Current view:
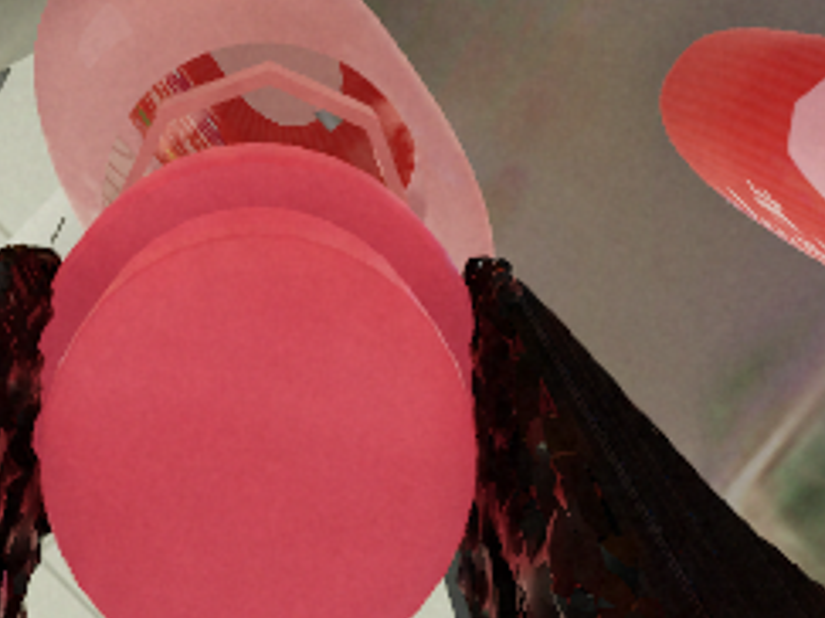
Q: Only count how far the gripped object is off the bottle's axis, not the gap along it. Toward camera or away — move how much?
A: 7.5 mm toward the camera.
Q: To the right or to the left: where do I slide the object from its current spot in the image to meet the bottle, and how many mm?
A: To the right, 0.6 mm
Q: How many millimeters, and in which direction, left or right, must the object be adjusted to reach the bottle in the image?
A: 0.6 mm, right
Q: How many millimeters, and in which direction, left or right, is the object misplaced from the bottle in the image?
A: 0.6 mm, left
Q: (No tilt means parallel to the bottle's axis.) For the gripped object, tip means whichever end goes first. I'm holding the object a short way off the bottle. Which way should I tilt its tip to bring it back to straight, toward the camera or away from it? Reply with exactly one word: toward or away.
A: toward
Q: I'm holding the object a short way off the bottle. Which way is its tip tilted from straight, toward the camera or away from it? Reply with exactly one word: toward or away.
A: away
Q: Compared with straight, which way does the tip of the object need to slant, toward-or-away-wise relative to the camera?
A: Toward the camera
